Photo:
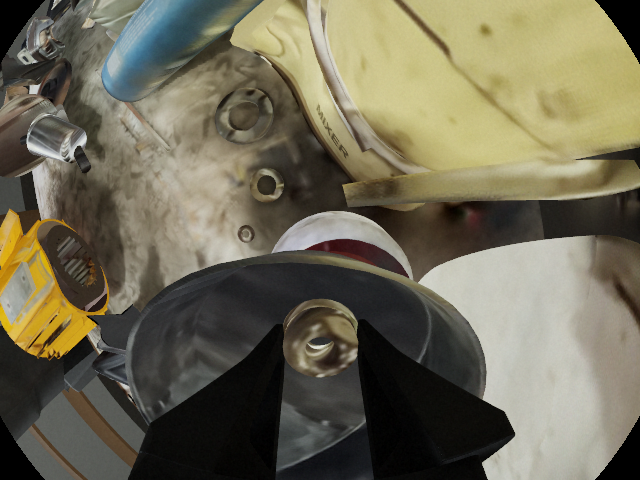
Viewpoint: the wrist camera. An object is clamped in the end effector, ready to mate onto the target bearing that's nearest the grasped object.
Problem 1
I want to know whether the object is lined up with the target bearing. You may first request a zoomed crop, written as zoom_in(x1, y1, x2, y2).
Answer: zoom_in(240, 260, 390, 410)
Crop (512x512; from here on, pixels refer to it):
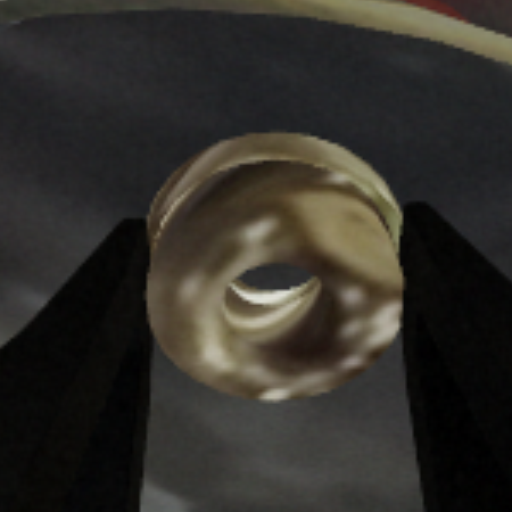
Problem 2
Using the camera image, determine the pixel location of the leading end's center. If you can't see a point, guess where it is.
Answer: (274, 265)
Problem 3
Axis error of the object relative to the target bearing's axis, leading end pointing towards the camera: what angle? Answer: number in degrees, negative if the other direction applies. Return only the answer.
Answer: 1
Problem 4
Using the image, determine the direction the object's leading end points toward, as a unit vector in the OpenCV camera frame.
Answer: [-0.02, -0.19, 0.98]
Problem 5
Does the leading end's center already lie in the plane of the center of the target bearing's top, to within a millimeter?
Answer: Yes
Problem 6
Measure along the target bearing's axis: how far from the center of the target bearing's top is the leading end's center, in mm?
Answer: 0.5 mm
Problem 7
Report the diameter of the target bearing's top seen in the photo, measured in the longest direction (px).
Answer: 279 px
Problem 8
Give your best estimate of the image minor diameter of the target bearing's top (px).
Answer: 226 px
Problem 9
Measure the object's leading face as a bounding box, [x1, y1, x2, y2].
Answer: [153, 159, 393, 357]
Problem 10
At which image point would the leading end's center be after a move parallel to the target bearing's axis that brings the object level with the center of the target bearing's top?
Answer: (274, 264)
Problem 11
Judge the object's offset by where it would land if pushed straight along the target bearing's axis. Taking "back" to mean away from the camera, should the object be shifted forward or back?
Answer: back
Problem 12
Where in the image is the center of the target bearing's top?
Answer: (275, 285)
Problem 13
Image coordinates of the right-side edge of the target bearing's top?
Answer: (416, 279)
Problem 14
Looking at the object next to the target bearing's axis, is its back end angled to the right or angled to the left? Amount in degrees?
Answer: 0°
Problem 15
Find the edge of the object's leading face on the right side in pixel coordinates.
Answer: (394, 260)
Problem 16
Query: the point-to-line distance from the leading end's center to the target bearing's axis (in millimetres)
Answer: 3.7 mm
